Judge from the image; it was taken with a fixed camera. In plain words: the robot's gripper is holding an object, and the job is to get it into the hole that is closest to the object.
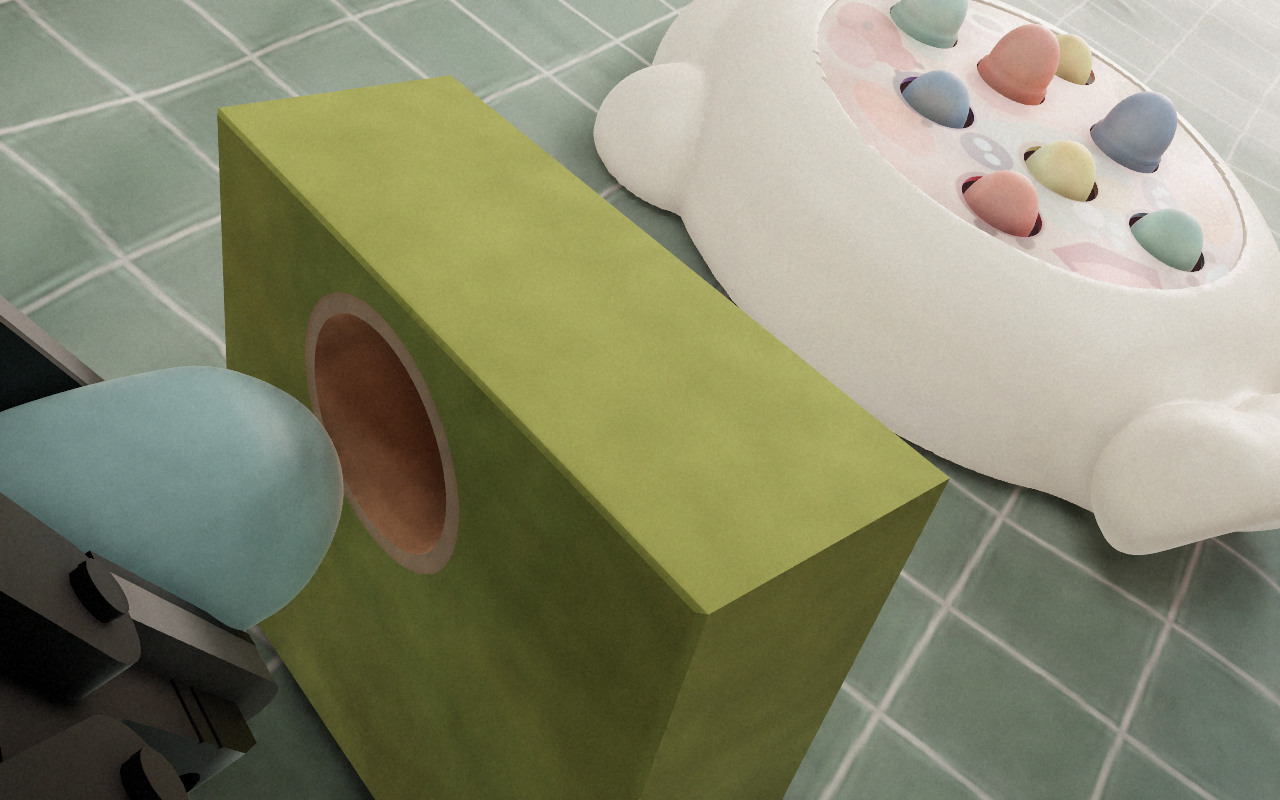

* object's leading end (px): [329, 452]
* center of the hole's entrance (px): [376, 435]
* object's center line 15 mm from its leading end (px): [207, 496]
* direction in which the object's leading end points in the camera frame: [0.76, -0.30, 0.58]
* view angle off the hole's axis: 67°
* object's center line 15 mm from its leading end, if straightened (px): [207, 495]
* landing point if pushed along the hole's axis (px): [384, 433]
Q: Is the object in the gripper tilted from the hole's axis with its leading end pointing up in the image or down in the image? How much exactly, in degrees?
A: 1° up
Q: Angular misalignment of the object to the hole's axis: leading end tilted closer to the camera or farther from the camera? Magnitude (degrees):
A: 1° closer
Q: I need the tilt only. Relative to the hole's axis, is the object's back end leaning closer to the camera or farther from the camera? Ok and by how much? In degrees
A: 1° farther
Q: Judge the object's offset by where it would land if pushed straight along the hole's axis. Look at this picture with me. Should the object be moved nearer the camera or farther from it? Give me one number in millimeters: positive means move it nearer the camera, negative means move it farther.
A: -2.6 mm
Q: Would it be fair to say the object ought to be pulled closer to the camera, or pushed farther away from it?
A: pushed
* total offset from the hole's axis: 2.6 mm
